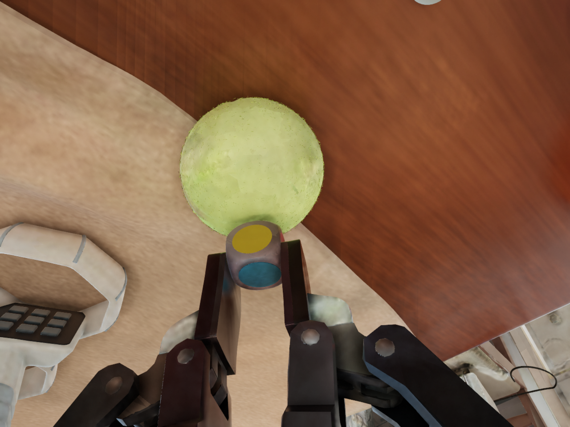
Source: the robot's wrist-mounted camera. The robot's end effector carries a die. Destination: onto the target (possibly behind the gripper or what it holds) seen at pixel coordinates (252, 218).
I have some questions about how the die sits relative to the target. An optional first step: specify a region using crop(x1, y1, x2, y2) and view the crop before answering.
crop(200, 160, 340, 300)
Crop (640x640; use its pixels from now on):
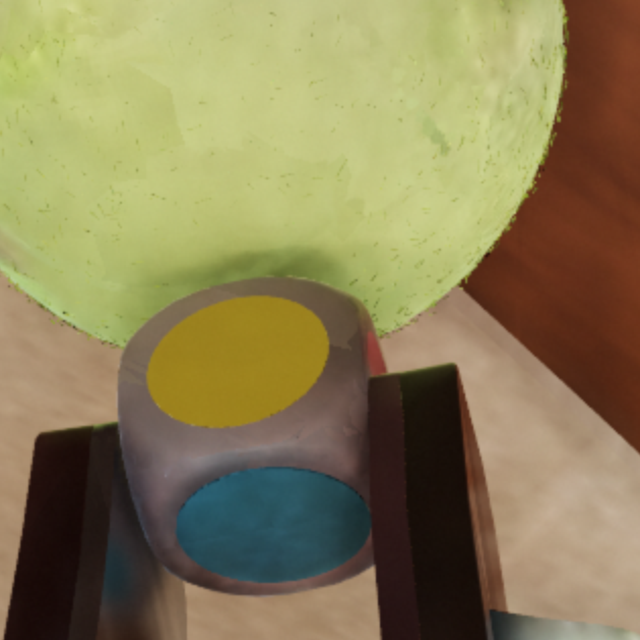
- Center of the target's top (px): (240, 269)
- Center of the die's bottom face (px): (264, 354)
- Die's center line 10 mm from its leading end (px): (266, 442)
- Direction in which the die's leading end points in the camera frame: [-0.06, -0.67, 0.74]
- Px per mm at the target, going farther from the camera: 8.4
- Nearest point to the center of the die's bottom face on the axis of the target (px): (240, 333)
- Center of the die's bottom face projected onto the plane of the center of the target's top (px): (263, 289)
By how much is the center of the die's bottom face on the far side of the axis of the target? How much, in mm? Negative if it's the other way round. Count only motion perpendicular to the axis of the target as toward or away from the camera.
2.5
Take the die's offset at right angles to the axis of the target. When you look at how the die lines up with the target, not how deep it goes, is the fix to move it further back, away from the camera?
No
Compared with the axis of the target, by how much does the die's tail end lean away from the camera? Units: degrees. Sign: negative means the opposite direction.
0.3
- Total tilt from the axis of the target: 0.5 degrees
